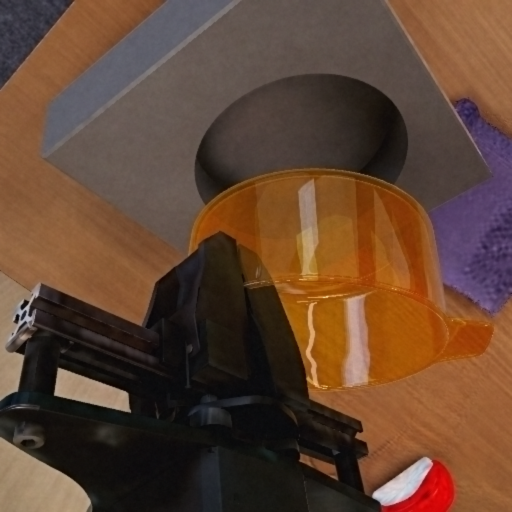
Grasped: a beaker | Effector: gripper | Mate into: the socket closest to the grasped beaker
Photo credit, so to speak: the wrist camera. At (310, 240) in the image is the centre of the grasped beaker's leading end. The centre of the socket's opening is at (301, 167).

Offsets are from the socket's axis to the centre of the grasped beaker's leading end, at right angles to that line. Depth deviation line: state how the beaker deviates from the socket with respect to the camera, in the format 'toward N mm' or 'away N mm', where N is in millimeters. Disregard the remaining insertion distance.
toward 3.8 mm

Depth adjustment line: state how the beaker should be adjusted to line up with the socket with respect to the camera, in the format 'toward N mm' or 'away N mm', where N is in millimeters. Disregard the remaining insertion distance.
away 3.8 mm

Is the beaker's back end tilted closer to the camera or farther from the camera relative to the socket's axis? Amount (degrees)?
6° farther

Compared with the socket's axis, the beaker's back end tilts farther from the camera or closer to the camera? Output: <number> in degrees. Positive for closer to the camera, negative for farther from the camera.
-6

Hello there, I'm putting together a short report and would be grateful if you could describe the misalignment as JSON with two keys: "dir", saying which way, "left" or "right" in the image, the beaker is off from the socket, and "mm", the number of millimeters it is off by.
{"dir": "left", "mm": 3.7}

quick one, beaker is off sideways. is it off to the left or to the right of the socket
to the left

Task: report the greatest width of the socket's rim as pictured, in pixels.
218

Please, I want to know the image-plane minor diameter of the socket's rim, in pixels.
159

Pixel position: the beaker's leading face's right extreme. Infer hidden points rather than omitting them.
(430, 229)

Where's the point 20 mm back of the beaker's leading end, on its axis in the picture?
(311, 292)

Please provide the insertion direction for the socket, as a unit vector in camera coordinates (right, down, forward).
[-0.13, -0.76, 0.64]

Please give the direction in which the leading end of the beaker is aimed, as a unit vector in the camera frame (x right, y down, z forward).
[0.04, -0.85, 0.52]

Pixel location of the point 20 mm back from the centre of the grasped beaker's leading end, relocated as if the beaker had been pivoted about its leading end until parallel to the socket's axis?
(322, 287)

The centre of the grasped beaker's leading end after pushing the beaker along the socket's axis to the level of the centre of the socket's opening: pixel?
(290, 162)

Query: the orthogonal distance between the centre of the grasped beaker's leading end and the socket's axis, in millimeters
5.3

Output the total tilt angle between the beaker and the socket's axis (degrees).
13
